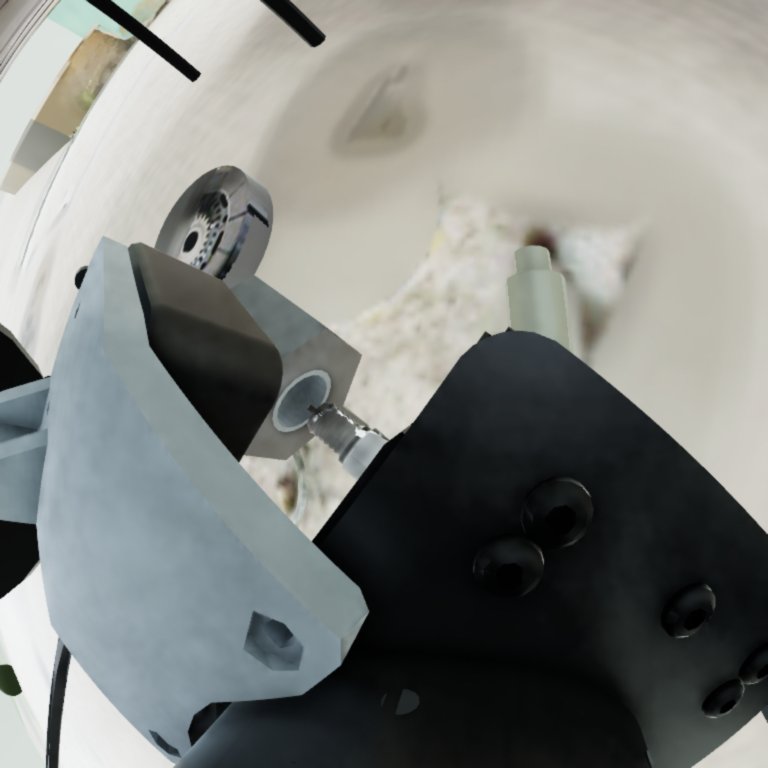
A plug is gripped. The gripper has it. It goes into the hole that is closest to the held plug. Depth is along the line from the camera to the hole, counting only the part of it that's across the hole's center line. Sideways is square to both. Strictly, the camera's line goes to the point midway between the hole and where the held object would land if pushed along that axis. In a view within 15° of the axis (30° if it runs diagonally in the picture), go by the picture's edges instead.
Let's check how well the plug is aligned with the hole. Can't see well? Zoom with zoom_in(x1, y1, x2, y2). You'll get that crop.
zoom_in(280, 320, 430, 470)
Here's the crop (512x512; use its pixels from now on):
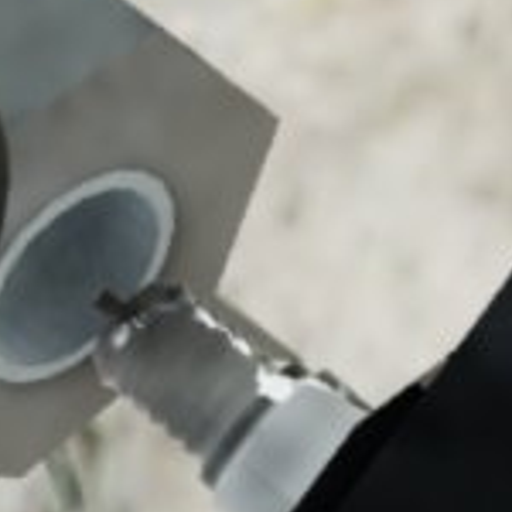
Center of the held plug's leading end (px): (96, 294)
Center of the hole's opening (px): (78, 280)
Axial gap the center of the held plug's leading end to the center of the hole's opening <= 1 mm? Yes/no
Yes
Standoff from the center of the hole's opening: 0.2 mm
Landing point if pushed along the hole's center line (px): (95, 293)
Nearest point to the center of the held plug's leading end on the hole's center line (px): (79, 281)
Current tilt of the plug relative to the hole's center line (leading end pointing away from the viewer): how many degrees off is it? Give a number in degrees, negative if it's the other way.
-14
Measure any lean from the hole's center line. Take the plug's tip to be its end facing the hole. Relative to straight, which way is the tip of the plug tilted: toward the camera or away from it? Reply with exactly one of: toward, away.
toward
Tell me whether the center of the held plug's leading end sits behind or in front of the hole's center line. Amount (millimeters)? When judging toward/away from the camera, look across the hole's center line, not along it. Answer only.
Behind, 4.4 mm
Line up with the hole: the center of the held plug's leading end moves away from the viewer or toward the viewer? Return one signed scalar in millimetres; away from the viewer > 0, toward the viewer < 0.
-4.4
